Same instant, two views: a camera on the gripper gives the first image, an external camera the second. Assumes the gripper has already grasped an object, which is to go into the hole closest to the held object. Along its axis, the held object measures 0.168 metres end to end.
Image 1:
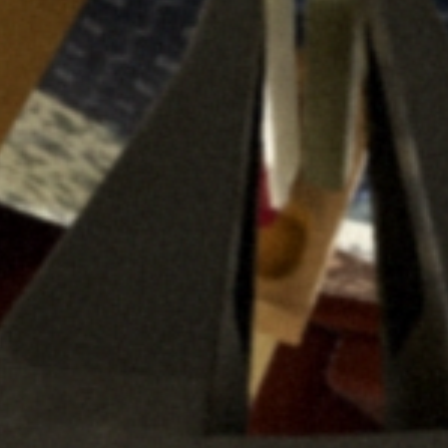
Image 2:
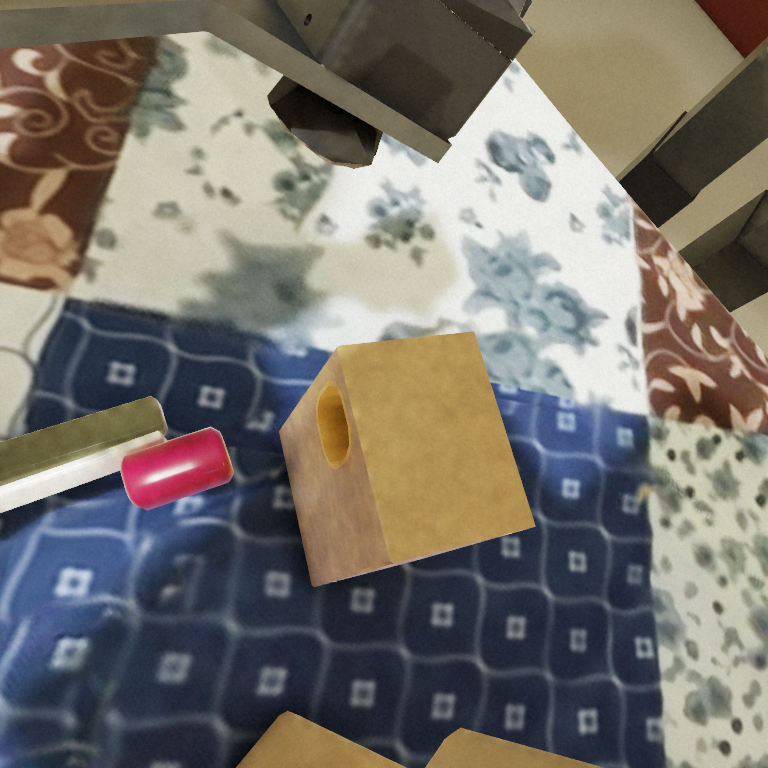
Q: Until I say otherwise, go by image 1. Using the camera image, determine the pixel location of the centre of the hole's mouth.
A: x=269, y=237
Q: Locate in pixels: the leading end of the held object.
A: x=257, y=202
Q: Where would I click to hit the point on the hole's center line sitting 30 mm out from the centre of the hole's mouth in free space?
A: x=271, y=191
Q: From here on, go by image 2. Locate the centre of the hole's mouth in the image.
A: x=332, y=425
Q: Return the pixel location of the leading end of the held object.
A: x=227, y=452
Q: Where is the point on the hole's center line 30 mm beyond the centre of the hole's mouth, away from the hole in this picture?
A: x=197, y=447
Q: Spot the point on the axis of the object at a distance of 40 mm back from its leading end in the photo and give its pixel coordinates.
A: x=26, y=517
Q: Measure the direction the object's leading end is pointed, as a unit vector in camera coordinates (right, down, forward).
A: [0.93, -0.29, 0.22]
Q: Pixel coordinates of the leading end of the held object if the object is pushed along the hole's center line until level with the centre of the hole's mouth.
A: x=336, y=434
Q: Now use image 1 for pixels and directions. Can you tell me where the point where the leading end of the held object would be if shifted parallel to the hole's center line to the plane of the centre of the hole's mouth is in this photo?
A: x=257, y=238
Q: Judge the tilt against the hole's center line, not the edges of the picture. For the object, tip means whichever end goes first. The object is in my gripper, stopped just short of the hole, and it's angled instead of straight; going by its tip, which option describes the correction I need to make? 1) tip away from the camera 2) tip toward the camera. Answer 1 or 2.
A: 1
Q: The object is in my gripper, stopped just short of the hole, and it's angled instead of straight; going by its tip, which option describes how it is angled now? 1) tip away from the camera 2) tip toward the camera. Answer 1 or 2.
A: 2
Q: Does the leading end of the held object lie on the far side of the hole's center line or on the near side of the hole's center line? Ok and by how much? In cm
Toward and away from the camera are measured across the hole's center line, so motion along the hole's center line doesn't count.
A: 0.0 cm
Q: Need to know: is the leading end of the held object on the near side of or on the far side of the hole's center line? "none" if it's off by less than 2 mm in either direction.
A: none
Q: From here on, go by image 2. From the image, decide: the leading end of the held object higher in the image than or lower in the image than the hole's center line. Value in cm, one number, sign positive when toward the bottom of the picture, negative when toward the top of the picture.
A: 0.2
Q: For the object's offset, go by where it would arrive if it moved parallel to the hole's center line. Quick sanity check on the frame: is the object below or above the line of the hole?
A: Below
